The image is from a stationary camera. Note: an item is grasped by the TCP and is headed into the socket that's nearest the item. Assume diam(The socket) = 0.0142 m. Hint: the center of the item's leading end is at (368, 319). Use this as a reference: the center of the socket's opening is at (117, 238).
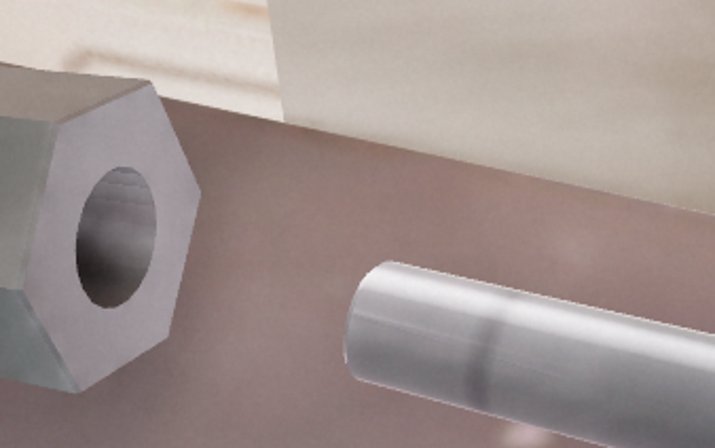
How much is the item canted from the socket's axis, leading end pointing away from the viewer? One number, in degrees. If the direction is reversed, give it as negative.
-2

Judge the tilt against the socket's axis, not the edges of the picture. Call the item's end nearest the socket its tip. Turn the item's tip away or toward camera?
away

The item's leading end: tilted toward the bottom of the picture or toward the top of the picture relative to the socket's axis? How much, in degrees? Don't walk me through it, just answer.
4° up

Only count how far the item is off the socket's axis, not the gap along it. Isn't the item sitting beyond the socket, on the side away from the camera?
No

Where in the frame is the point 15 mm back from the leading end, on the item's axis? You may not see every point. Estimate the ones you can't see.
(526, 358)

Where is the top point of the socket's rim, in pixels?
(129, 166)

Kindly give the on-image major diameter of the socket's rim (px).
143

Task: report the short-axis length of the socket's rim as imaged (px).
78

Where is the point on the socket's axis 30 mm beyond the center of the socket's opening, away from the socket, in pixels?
(388, 280)

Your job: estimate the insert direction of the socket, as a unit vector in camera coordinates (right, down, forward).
[-0.80, -0.21, 0.56]

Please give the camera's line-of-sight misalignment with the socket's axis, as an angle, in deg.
56

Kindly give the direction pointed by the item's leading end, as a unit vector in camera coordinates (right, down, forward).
[-0.80, -0.28, 0.52]

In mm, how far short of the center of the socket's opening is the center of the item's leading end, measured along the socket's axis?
29.8 mm

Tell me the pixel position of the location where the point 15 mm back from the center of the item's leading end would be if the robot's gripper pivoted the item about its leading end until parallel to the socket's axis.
(526, 346)

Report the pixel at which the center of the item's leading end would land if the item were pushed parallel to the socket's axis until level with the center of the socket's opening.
(98, 273)

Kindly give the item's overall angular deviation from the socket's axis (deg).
5

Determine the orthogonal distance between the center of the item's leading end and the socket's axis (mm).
4.4
